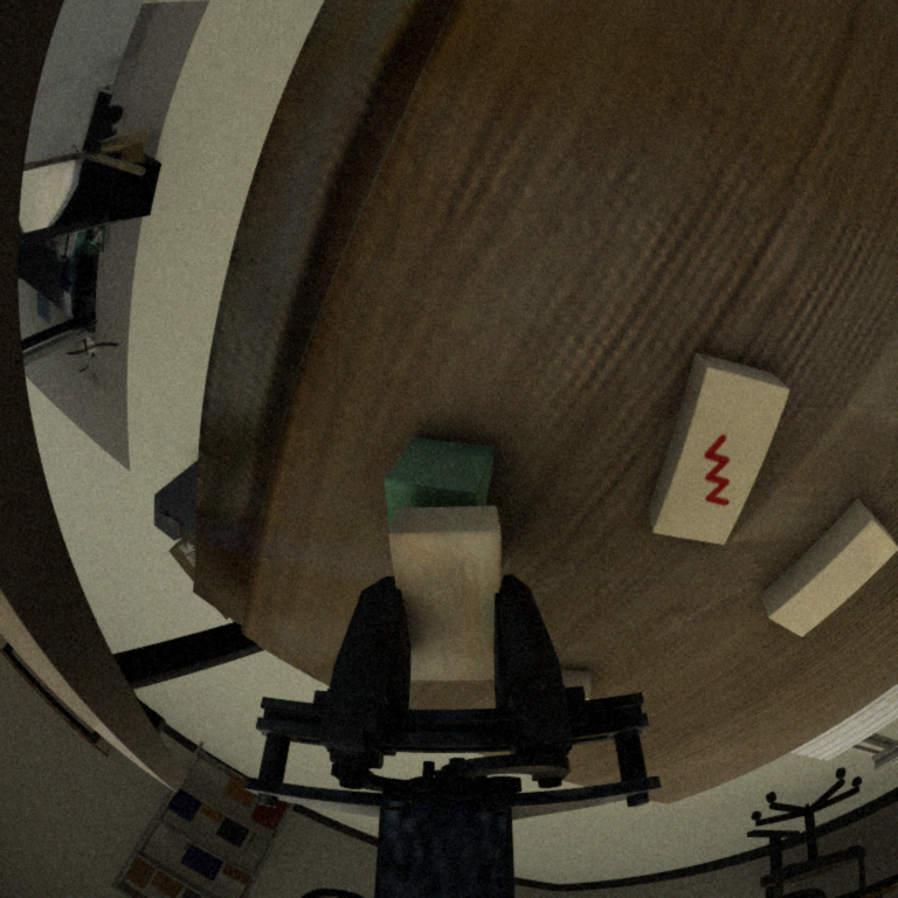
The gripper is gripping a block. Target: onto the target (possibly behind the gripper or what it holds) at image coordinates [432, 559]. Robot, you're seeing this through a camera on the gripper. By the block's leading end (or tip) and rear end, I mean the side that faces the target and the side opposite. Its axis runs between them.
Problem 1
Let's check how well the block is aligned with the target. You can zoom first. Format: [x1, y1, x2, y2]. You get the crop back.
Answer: [320, 370, 630, 680]
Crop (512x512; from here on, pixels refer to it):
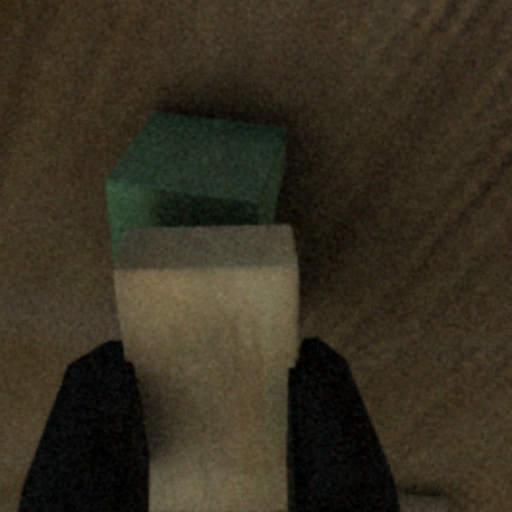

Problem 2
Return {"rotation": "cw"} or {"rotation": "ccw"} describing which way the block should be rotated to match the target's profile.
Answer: {"rotation": "cw"}

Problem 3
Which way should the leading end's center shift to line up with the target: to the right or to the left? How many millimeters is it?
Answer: Left, 9.6 mm

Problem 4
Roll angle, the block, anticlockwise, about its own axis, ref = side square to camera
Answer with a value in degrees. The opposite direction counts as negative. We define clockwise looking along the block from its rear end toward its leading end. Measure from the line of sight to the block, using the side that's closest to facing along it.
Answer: 4

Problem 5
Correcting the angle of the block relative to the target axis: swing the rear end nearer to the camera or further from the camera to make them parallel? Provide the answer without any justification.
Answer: Further

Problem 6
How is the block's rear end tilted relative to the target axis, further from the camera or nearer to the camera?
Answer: Nearer

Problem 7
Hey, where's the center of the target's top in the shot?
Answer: (184, 311)

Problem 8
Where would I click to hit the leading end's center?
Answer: (217, 359)

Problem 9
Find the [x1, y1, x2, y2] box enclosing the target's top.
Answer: [101, 179, 262, 416]

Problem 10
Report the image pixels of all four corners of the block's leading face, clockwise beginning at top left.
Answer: (123, 226), (295, 220), (292, 461), (154, 464)

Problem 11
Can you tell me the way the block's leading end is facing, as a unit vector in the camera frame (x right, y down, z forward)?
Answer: [0.02, -0.35, 0.94]

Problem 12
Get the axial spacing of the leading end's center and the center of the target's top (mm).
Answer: 11.0 mm

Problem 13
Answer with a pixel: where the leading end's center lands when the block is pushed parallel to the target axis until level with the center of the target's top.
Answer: (230, 321)

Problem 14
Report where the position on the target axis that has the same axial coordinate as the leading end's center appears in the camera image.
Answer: (168, 348)

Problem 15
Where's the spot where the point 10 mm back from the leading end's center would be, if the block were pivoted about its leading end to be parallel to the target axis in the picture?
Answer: (203, 396)

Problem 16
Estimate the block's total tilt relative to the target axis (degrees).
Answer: 16 degrees
